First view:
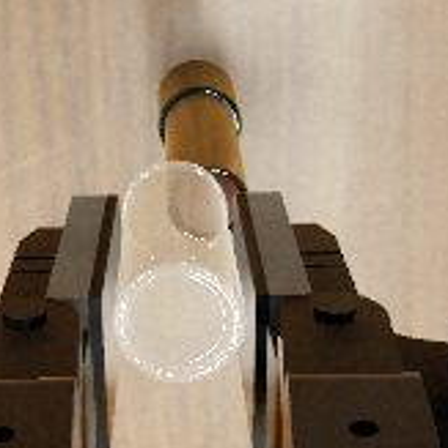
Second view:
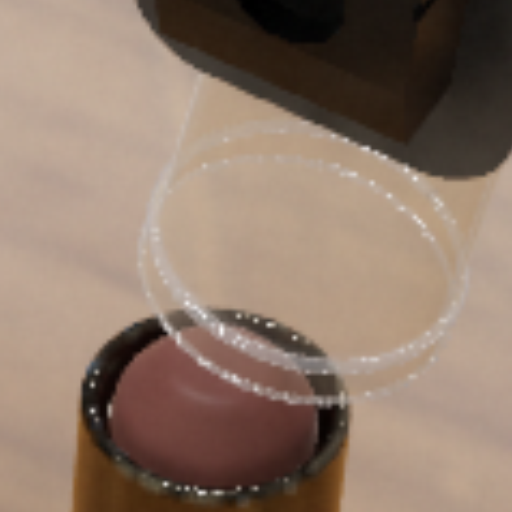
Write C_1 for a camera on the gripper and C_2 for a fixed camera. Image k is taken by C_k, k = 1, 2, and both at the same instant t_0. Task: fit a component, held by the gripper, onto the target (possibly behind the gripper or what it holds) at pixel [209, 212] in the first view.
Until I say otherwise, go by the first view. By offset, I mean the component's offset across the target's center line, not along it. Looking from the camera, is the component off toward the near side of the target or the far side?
Near side

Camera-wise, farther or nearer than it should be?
Nearer

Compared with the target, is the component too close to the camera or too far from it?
Too close

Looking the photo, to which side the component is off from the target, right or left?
Left

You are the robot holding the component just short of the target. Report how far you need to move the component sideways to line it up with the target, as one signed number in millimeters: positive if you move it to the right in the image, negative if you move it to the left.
+6.1 mm

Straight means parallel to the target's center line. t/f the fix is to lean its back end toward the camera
false
